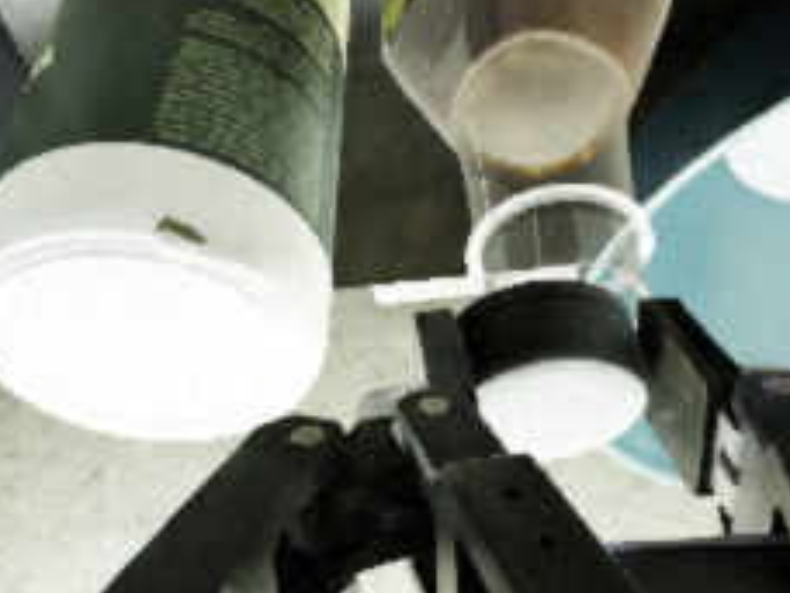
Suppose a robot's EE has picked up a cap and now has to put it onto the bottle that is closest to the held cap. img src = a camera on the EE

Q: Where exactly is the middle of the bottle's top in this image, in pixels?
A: [566, 314]
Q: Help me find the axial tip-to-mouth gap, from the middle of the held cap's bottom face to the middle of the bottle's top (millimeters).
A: 4.9 mm
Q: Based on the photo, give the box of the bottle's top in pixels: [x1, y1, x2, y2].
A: [485, 261, 649, 360]
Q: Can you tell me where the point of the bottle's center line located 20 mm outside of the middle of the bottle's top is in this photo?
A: [577, 397]
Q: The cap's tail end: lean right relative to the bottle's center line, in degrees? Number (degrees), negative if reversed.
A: 4
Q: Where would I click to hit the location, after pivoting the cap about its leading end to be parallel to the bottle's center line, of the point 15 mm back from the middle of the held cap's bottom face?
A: [542, 402]
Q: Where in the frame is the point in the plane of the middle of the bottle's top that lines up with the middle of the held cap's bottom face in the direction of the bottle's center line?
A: [533, 320]
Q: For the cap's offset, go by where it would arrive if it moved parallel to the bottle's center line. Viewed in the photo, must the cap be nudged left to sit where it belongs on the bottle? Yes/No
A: No
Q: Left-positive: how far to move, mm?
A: -6.8 mm
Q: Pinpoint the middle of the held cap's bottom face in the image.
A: [535, 339]
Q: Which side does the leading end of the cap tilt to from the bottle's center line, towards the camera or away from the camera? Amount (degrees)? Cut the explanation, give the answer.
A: away, 1 deg
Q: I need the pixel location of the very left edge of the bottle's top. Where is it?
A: [485, 324]
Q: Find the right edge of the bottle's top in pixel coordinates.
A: [650, 303]
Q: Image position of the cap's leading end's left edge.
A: [441, 356]
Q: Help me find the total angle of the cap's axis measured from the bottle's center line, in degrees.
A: 4 deg
